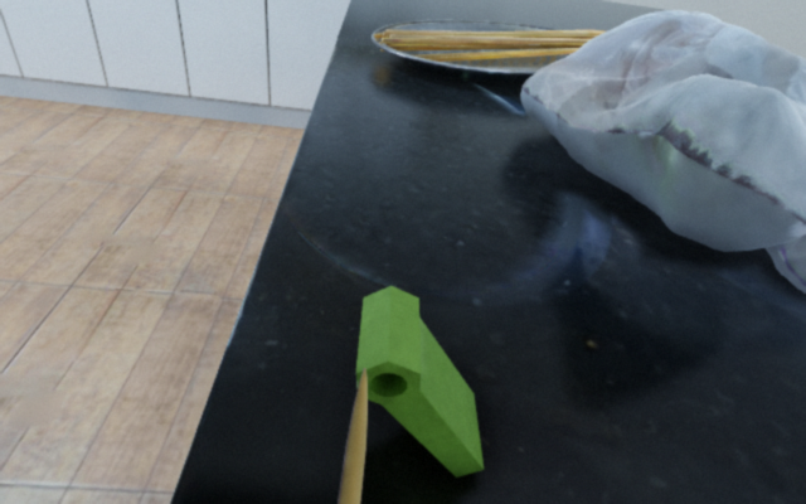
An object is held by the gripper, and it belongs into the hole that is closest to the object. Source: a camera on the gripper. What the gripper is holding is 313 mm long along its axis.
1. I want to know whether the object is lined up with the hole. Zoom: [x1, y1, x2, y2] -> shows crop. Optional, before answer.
[320, 300, 460, 440]
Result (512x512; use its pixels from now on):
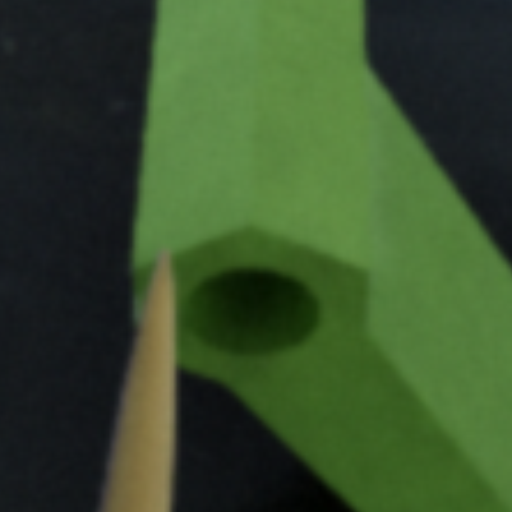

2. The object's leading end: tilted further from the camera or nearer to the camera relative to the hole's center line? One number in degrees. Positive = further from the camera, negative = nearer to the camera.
6

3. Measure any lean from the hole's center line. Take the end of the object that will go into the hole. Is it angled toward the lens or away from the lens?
Away from the lens

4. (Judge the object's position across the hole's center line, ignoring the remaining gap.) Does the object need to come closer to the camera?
No.

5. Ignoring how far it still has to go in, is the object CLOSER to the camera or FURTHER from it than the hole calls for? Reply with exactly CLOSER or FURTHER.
CLOSER

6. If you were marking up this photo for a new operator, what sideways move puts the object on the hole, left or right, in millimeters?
Right, 6 mm

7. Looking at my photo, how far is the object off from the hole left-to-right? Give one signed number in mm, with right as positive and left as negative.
-6 mm

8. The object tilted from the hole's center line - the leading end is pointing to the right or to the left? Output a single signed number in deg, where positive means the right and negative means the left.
0
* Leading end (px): [165, 252]
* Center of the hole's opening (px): [252, 312]
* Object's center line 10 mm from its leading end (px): [153, 370]
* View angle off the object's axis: 45°
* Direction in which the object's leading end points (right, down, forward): [0.00, -0.51, 0.86]
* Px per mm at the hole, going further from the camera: 9.1
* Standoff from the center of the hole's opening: 1 mm
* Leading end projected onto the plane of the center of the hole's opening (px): [166, 235]
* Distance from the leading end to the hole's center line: 10 mm
